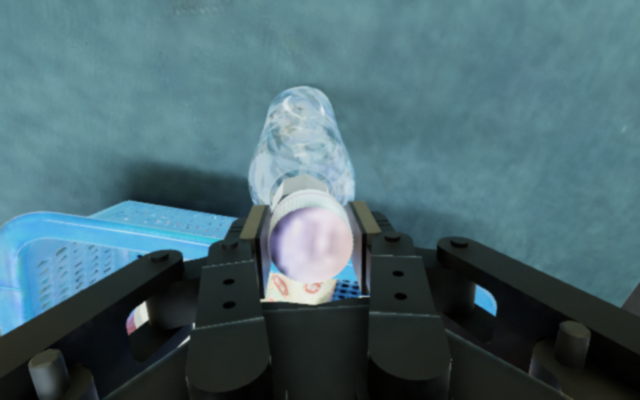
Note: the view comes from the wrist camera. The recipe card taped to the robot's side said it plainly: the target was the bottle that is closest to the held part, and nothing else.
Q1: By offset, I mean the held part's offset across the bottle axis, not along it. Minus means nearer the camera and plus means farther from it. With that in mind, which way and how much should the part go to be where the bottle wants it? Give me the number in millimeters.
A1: -1.8 mm
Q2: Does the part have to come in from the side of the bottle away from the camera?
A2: Yes
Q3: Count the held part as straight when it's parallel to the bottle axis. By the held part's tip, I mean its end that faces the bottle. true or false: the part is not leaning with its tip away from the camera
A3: false
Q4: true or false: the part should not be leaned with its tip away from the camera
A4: true
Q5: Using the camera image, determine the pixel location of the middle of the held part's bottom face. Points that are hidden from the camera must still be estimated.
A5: [309, 226]
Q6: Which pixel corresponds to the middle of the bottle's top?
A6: [302, 218]
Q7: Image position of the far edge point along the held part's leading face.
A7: [310, 261]
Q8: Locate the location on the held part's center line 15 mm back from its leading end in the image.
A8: [310, 241]
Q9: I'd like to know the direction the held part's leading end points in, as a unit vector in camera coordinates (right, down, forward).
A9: [-0.05, -0.30, 0.95]
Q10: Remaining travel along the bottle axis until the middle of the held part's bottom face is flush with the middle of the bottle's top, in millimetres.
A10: 3.7 mm
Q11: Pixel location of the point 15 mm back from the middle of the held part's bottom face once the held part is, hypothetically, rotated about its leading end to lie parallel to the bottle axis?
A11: [310, 246]
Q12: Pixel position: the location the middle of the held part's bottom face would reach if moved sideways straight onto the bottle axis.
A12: [302, 222]
